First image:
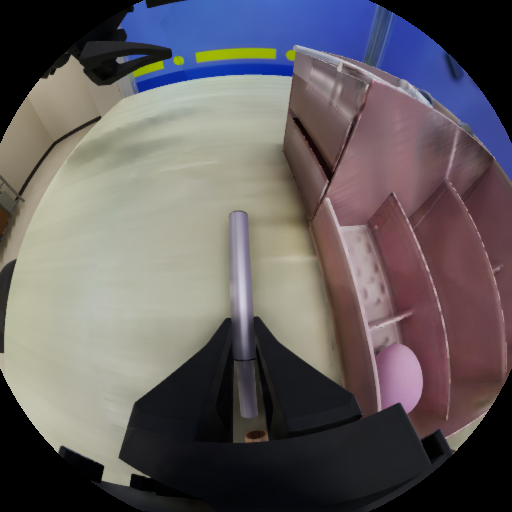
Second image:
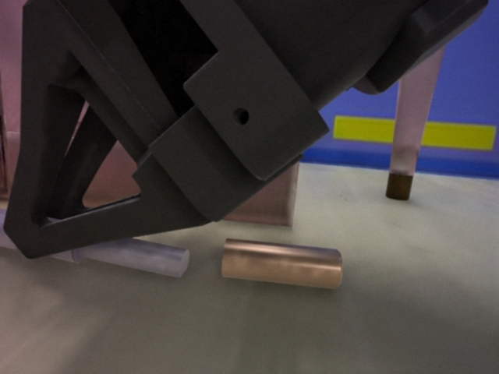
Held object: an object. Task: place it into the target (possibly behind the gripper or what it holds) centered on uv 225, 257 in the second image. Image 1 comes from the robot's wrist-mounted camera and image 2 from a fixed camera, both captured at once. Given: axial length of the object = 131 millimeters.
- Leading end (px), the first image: [249, 414]
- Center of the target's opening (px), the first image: [255, 434]
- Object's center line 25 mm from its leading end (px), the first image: [246, 378]
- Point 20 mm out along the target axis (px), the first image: [251, 407]
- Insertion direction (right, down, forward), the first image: [0.14, 0.91, -0.40]
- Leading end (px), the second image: [184, 263]
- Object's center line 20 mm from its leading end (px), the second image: [130, 252]
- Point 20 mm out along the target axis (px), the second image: [169, 251]
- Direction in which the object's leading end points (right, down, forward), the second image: [0.98, 0.17, -0.12]
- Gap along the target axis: 13.8 mm
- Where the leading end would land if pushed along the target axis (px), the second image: [223, 267]
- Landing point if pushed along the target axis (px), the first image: [252, 432]
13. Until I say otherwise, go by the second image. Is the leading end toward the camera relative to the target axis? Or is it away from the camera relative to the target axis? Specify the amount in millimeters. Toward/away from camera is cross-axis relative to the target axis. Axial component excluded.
0.4 mm toward
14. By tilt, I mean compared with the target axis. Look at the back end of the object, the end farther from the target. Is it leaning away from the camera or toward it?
Away
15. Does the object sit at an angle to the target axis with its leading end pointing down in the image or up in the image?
Down
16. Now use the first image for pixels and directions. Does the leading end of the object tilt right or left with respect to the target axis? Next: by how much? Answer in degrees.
4 degrees left
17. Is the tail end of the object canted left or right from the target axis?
Right
